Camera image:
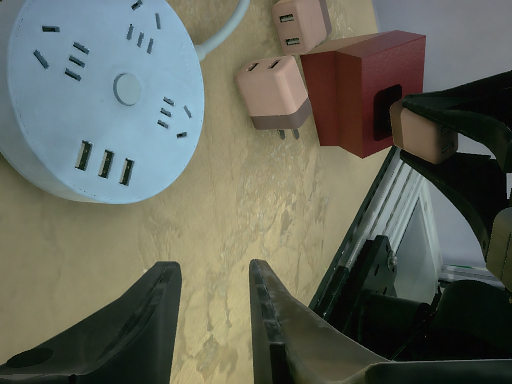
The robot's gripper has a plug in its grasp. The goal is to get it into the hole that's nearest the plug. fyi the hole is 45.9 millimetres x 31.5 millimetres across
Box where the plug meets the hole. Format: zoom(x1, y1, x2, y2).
zoom(350, 50, 480, 180)
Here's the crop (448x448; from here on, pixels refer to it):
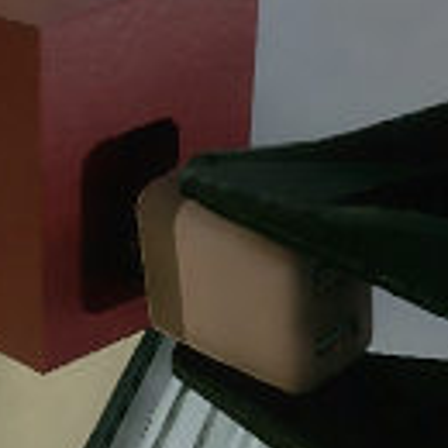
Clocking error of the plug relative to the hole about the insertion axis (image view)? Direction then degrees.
CCW 11 deg
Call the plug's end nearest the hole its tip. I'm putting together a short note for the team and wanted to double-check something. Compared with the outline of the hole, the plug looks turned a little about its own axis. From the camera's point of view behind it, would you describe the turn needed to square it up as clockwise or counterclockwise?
Clockwise
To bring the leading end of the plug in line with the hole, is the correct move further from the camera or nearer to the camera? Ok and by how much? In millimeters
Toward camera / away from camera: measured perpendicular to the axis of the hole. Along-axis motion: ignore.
further, 0.3 mm
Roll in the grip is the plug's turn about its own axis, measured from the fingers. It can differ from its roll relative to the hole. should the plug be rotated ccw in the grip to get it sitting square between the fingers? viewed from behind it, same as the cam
no
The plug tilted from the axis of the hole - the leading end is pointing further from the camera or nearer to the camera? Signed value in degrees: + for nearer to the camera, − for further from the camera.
1
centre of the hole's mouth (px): [129, 218]
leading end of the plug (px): [132, 218]
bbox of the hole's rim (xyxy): [80, 110, 180, 322]
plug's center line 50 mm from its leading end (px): [293, 286]
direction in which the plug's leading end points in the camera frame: [-0.49, -0.44, 0.76]
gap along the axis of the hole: 1.1 mm
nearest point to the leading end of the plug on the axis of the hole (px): [133, 219]
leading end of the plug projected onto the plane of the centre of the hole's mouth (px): [129, 216]
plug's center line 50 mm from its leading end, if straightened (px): [294, 280]
